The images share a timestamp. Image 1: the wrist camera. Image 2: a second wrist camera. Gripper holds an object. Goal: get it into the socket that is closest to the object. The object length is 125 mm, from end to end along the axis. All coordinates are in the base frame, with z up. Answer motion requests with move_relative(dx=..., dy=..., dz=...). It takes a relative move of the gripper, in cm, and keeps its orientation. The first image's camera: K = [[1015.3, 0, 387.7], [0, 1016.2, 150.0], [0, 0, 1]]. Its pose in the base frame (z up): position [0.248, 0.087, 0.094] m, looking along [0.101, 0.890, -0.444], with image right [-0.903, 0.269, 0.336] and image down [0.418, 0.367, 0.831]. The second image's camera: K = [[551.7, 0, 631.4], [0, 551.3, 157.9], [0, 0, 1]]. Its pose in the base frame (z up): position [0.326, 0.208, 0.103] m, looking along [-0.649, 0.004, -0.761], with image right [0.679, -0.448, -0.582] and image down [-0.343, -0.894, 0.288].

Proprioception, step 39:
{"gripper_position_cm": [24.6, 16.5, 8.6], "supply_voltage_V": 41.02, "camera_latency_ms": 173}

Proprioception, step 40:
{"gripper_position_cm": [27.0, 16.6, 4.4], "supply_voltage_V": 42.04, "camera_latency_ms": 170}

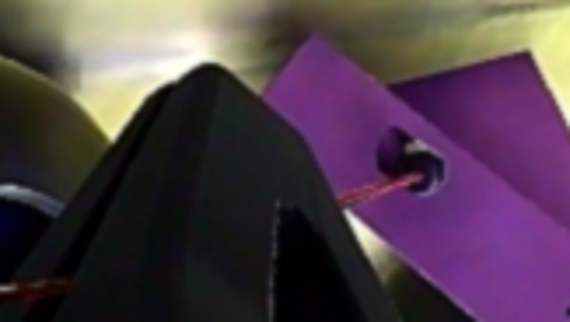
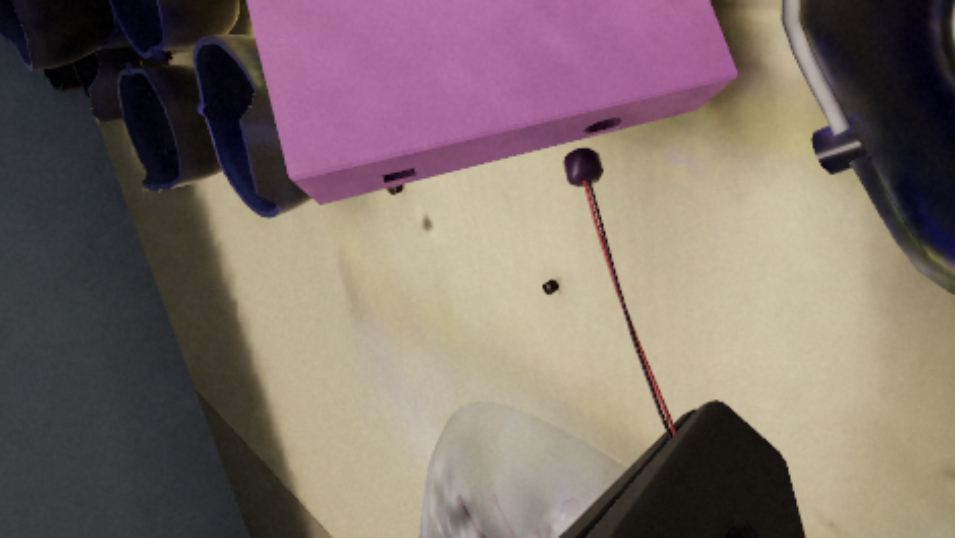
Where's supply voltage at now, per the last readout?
42.04 V
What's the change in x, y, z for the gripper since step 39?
[2.4, 0.1, -4.2]
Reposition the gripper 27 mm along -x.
move_relative(dx=-2.7, dy=0.0, dz=0.0)
